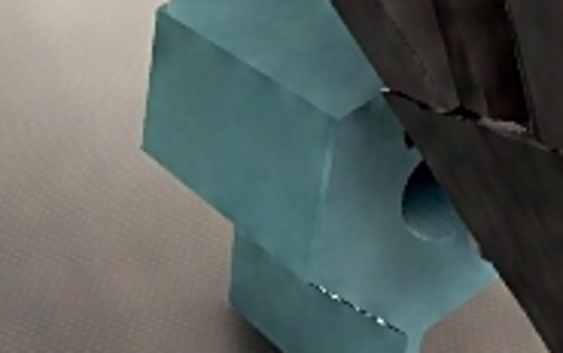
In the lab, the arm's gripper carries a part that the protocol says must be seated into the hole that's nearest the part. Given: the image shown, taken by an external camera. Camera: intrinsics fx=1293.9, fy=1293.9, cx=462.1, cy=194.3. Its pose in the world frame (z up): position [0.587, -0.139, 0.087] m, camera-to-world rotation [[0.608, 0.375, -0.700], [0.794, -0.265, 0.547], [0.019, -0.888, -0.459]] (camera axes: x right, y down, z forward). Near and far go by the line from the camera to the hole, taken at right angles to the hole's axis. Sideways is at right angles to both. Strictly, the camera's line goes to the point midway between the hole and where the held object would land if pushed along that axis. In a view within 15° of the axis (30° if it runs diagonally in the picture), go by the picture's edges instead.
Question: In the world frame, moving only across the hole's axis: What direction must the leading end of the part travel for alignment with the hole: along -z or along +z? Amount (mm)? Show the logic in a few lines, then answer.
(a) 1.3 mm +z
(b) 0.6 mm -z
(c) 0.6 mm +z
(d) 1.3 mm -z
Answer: Move toward the bottom of the picture ≈ 0.1 mm, along [0.00, -0.65, -0.76]
Move to the far side ≈ -2.1 mm, along [0.00, 0.76, -0.65]
z: 0.1 × -0.76 + -2.1 × -0.65 = 1.3 mm
Answer: a

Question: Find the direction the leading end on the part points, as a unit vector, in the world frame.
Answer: [-1.00, 0.01, -0.06]

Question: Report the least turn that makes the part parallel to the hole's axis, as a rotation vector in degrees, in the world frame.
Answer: [0, 3, 1]

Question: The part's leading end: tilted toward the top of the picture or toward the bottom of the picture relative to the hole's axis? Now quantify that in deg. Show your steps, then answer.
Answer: Leading end at (488, 220)
10 mm back along its center line: (556, 257)
If it were straight, that would be at (557, 263)
The difference has a component of 4.0 px toward the top of the picture
At about 11.04 px/mm, that's 4.0 / 11.04 = 0.4 mm
Its tail end leans asin(0.4 / 10) = 2° that way, so its leading end points toward the bottom of the picture
Answer: 2° down

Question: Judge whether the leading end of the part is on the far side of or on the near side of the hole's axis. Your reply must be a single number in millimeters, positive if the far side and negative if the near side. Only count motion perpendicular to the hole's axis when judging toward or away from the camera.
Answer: 2.1

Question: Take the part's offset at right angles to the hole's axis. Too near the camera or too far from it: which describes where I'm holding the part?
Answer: Too far from it.

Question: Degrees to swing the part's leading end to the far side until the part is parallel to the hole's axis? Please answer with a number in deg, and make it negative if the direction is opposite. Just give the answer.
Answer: -3

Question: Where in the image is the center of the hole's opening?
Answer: (443, 192)

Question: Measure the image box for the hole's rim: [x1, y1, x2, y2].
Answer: [401, 144, 484, 240]

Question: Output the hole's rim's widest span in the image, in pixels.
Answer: 102

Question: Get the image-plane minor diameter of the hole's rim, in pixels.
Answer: 72

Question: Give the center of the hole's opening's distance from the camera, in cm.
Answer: 12.6 cm

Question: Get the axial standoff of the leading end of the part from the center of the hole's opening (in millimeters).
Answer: 5.0

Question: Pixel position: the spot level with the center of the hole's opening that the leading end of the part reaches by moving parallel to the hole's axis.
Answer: (457, 200)
